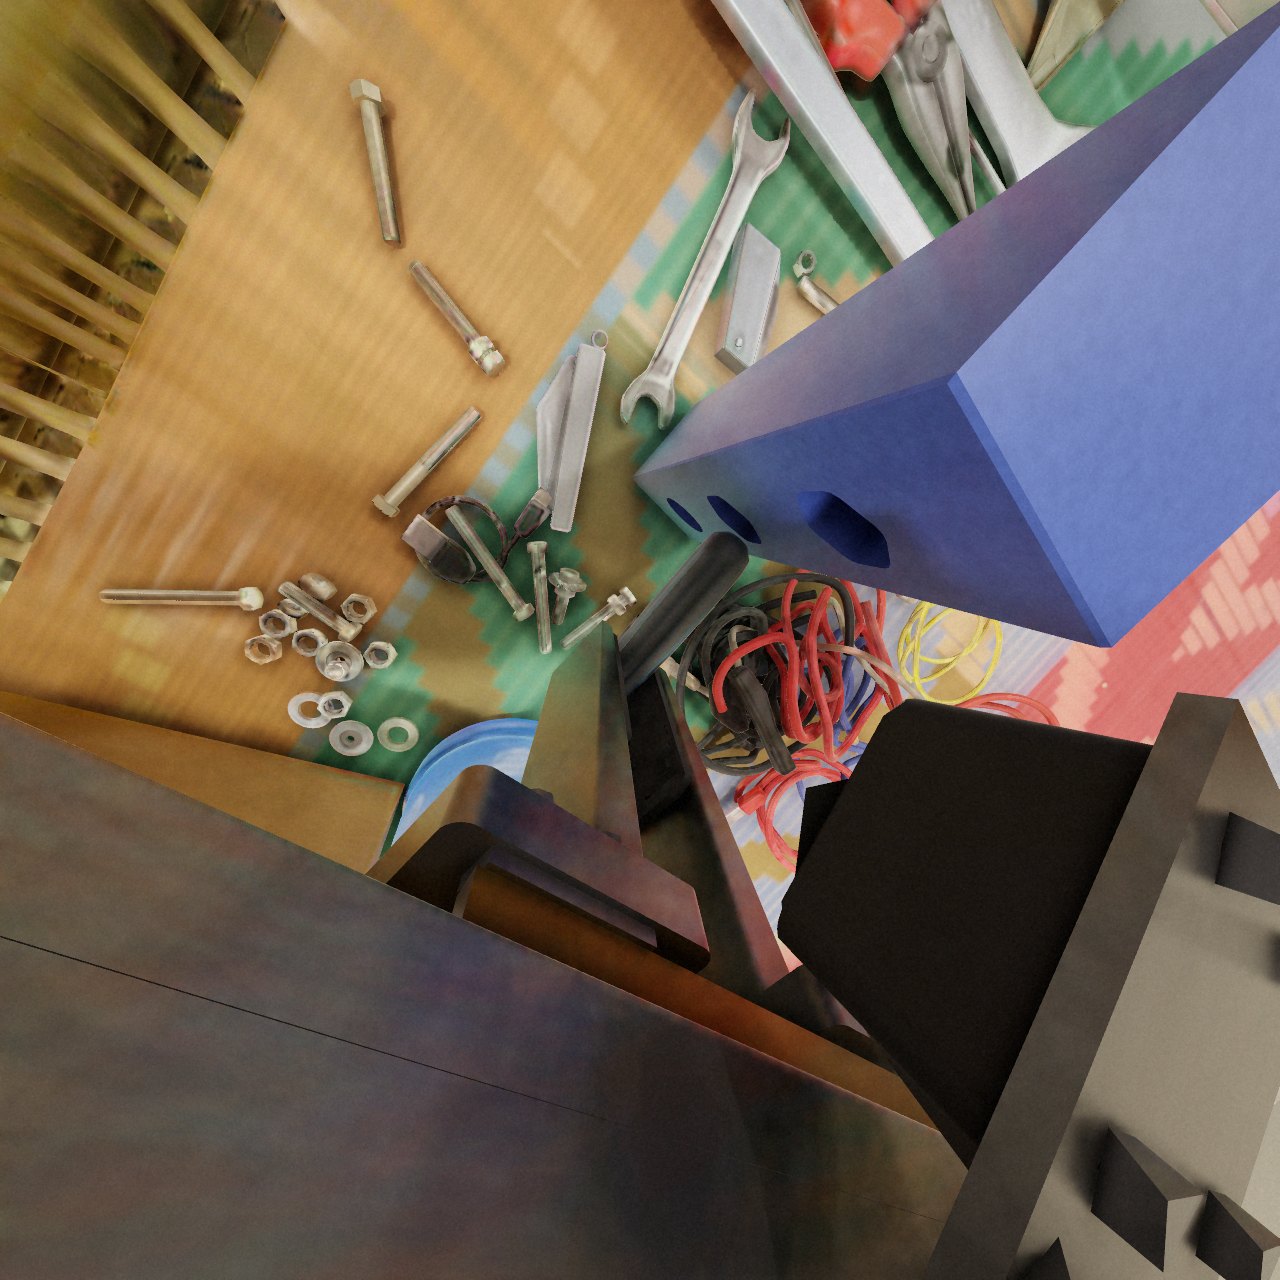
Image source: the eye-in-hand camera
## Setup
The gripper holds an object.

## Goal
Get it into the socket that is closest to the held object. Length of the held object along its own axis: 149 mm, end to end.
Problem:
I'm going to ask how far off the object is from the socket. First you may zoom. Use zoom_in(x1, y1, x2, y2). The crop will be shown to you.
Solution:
zoom_in(580, 440, 880, 740)
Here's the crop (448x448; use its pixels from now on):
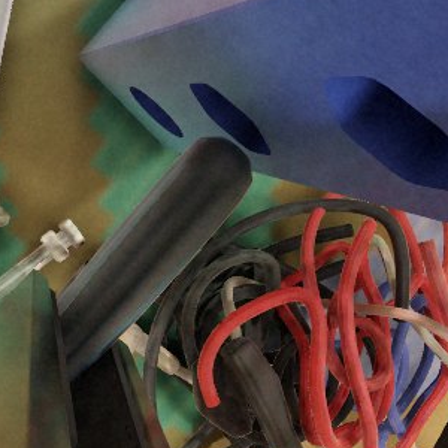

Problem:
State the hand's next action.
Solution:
Swing the object's rear end 2.0 degrees to the far side, pivoting on its leading end. Shift the object 4.6 mm left and 4.0 mm to the far side. Then slide it straight in.

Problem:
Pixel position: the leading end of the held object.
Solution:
[235, 148]

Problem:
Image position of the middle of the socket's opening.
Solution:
[229, 119]

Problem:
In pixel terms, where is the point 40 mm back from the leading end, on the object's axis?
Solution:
[98, 308]

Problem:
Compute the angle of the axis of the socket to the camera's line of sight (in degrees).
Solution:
76.1 degrees

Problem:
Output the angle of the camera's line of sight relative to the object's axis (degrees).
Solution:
75.5 degrees

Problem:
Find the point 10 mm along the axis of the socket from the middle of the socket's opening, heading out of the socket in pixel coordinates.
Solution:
[194, 158]

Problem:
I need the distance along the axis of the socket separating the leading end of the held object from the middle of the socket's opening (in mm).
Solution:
4.2 mm

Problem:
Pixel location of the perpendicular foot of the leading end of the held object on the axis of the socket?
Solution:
[214, 135]

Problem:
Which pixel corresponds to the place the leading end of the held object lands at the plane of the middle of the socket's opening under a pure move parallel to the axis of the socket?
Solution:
[251, 131]

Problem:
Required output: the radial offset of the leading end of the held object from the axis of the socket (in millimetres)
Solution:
6.1 mm
